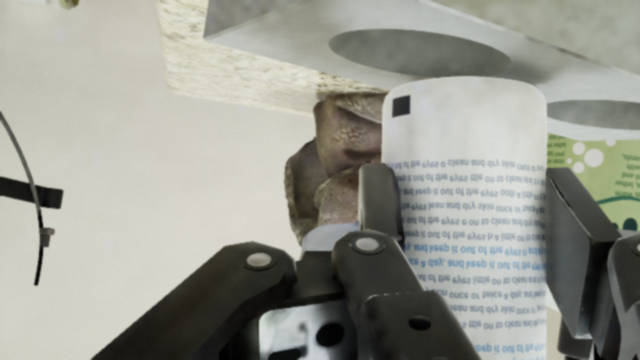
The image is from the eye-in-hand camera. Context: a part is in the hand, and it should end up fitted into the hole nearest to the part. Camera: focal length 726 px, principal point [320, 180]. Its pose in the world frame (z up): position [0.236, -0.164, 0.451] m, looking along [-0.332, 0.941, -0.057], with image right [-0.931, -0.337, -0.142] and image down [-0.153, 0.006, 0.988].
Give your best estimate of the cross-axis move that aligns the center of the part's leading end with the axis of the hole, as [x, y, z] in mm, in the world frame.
[15.2, -5.2, 0.0]

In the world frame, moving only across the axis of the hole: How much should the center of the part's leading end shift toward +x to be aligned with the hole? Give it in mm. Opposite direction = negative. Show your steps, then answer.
Move to the right ≈ -11.0 mm, along [-0.88, -0.47, 0.00]
Move further from the camera ≈ -11.7 mm, along [-0.47, 0.88, 0.00]
x: -11.0 × -0.88 + -11.7 × -0.47 = 15.2 mm
So: 15.2

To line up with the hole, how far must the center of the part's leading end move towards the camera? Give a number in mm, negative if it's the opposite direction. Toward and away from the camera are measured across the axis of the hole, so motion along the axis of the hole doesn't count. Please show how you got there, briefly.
Leading end at [463, 90], hole at [418, 56]
Gap along the axis ≈ 4.2 mm
Pushed straight in, it lands at [465, 73]
Its miss has a component of 12.0 px further from the camera
Scale that way ≈ 1.03 px/mm
Offset = 12.0 / 1.03 = 11.7 mm
So: 11.7
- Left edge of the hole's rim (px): [328, 46]
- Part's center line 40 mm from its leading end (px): [461, 261]
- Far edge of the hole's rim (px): [418, 76]
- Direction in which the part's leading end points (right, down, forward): [0.03, -1.00, 0.08]
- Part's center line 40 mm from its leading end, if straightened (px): [440, 259]
